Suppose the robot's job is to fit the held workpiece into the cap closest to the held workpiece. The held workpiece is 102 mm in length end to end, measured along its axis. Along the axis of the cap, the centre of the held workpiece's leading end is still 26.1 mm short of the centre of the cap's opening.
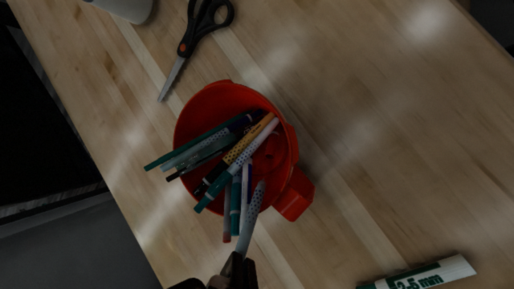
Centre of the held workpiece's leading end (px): [264, 178]
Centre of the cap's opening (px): [269, 156]
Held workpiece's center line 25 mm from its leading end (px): [257, 197]
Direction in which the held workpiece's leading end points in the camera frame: [0.27, -0.64, 0.72]
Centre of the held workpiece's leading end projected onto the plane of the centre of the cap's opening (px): [268, 157]
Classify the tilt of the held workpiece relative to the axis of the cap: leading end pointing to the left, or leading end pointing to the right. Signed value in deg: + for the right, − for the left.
3.3
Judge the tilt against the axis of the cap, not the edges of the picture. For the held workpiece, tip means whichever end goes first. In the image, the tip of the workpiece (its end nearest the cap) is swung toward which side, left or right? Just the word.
right
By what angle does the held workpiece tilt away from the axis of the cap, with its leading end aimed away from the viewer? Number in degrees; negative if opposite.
11.6
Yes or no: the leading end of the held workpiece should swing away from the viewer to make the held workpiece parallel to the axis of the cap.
No
